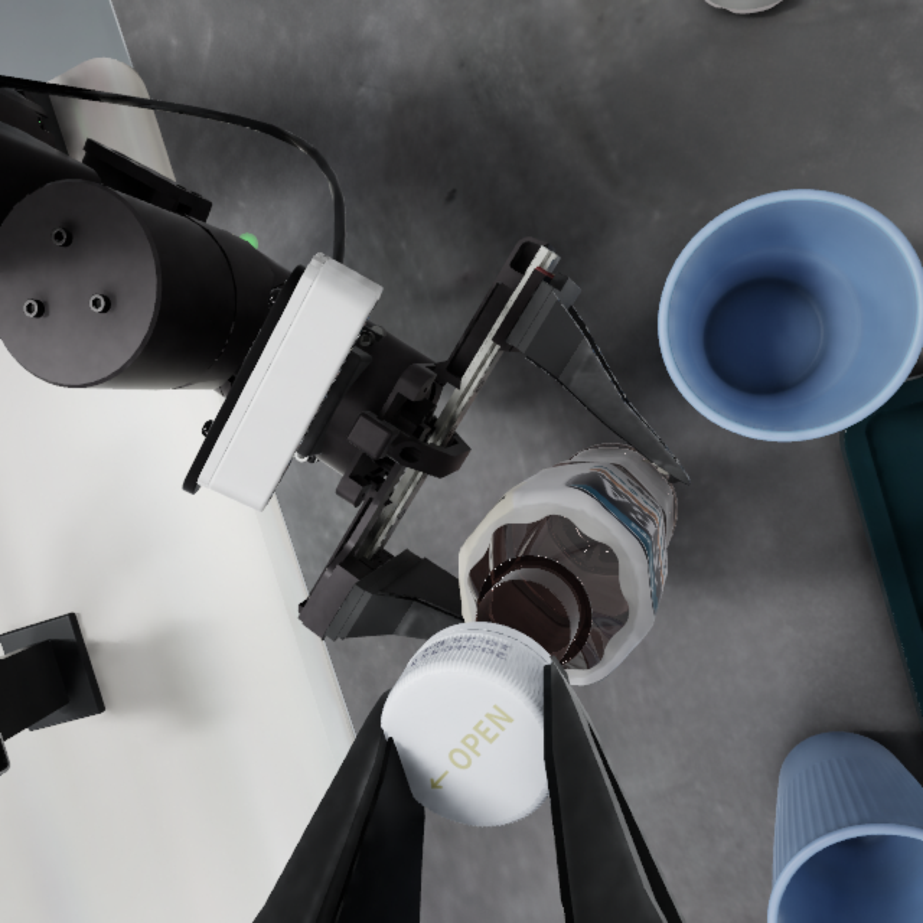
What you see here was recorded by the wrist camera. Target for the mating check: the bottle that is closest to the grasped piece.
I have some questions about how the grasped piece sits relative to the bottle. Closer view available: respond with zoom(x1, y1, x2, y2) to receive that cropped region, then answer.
zoom(350, 490, 700, 840)
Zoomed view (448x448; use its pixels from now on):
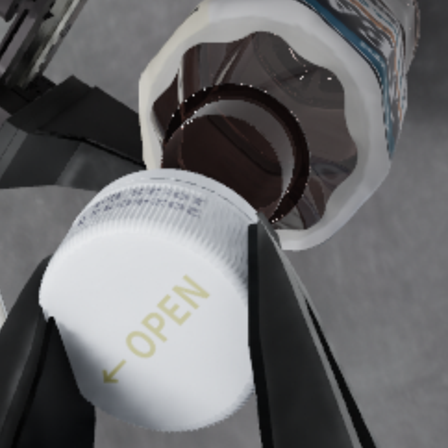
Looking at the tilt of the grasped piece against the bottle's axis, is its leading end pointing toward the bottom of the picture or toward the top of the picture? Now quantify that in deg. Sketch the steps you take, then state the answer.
Leading end at (176, 267)
10 mm back along its center line: (158, 308)
If it were straight, that would be at (156, 297)
The difference has a component of 11.1 px toward the bottom of the picture
At about 7.48 px/mm, that's 11.1 / 7.48 = 1.5 mm
Its back end leans asin(1.5 / 10) = 9° that way, so its leading end points toward the top of the picture
Final answer: up, 9°
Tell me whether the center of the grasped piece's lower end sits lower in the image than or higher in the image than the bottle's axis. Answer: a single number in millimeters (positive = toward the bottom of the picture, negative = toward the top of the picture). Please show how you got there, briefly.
Leading end at (176, 267), bottle at (220, 176)
Gap along the axis ≈ 55.4 mm
Pushed straight on, it lands at (252, 156)
Its miss has a component of 23.3 px toward the top of the picture
Scale that way ≈ 5.07 px/mm
Offset = 23.3 / 5.07 = 4.6 mm
Final answer: -4.6
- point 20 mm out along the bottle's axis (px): (194, 210)
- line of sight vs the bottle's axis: 22°
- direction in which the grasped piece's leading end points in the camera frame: [0.27, -0.24, 0.93]
